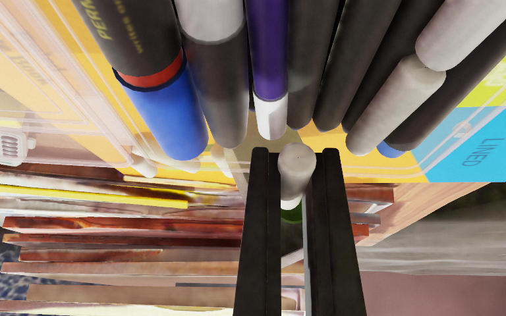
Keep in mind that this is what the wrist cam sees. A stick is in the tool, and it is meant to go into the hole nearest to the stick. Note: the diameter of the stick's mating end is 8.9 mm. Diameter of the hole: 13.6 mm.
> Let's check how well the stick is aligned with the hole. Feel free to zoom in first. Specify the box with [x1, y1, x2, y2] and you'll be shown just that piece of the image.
[220, 160, 320, 260]
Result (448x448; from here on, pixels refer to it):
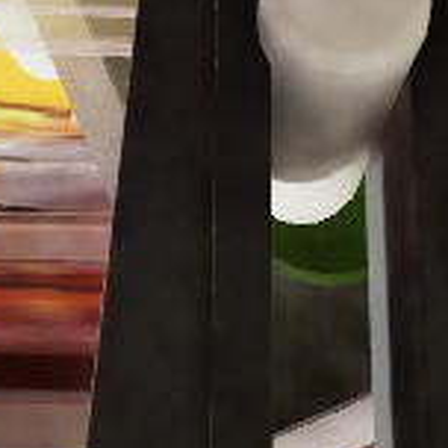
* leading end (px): (300, 169)
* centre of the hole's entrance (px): (328, 179)
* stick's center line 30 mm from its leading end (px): (338, 31)
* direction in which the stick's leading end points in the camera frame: [0.01, 0.35, 0.94]
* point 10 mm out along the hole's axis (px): (341, 141)
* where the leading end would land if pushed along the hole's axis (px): (299, 173)
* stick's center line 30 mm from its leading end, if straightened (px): (340, 29)
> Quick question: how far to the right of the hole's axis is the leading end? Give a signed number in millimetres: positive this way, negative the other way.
-2.1
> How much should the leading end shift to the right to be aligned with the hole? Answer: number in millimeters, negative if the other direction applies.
2.1
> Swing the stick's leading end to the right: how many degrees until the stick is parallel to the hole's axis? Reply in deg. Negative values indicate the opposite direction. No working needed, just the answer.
0
